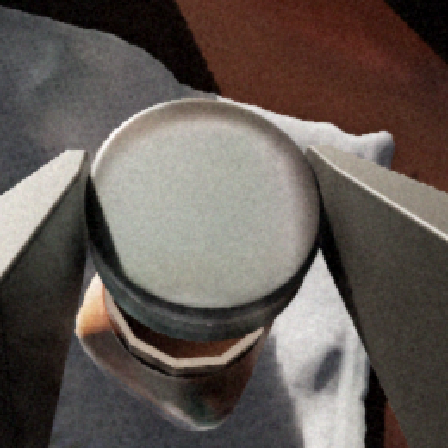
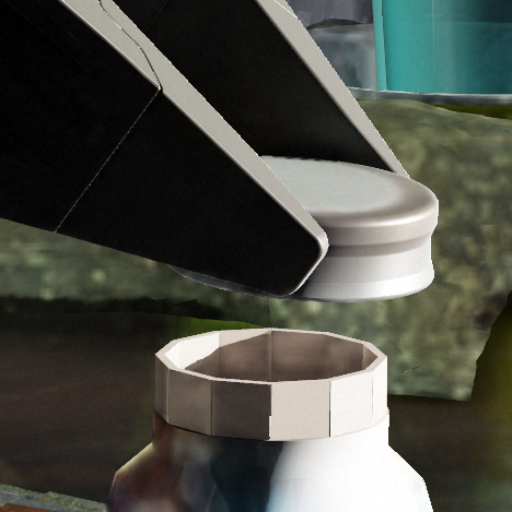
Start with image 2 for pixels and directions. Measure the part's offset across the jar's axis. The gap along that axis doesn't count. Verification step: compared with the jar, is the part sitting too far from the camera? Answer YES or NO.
NO
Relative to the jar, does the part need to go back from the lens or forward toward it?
Back from the lens, 2 mm.
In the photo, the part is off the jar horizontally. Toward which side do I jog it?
The left side
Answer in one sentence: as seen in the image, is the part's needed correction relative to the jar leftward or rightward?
Its needed correction is leftward.
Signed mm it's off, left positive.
-4 mm
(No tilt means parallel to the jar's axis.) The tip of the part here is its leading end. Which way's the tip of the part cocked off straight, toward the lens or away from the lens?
Away
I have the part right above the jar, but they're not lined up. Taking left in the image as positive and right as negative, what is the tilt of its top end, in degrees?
-4°
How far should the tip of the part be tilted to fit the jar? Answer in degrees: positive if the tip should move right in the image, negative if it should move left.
+4°
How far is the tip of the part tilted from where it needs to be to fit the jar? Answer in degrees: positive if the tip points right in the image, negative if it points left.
-4°
